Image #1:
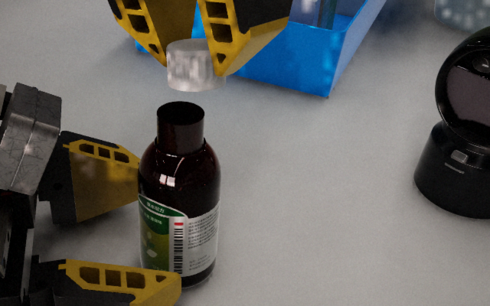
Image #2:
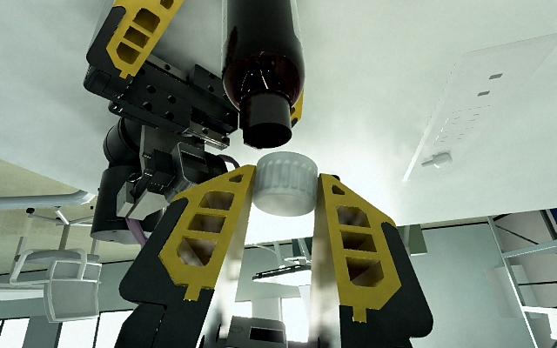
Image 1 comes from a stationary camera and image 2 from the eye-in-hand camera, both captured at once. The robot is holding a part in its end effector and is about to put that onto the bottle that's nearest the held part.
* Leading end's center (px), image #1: [197, 82]
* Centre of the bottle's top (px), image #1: [180, 112]
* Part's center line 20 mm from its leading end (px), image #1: [195, 44]
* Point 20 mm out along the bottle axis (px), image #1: [181, 79]
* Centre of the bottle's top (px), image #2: [267, 136]
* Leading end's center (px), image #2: [287, 168]
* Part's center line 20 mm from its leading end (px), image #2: [283, 206]
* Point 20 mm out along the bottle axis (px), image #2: [269, 171]
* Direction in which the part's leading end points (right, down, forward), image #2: [0.09, -0.86, 0.50]
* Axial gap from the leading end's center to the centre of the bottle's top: 20.0 mm
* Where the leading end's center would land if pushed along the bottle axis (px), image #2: [283, 133]
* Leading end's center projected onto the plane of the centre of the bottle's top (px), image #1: [196, 116]
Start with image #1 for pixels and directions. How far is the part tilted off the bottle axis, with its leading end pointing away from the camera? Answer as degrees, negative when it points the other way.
-10.3
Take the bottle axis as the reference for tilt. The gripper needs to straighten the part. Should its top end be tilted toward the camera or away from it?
toward
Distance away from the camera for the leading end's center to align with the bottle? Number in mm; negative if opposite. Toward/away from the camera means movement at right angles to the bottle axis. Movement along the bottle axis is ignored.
3.0
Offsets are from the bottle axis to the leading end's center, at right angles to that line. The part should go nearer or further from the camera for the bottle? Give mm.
Further, 3.0 mm.
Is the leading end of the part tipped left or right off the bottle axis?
Right
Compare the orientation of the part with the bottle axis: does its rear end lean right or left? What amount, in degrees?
Left, 4.0 deg
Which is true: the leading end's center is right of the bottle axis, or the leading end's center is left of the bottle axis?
Right
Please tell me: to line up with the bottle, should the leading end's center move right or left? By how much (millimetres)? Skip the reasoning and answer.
Left, 8.2 mm
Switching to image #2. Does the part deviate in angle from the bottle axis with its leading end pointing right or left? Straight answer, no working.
Right
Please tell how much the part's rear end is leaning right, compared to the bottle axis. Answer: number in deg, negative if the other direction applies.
-8.9
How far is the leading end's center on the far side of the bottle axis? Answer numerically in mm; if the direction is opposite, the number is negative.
-1.8
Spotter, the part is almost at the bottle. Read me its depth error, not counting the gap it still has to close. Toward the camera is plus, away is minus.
+1.8 mm
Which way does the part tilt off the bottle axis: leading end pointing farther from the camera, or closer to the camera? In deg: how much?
Farther, 6.6 deg
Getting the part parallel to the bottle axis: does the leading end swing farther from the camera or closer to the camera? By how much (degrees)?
Closer, 6.6 deg
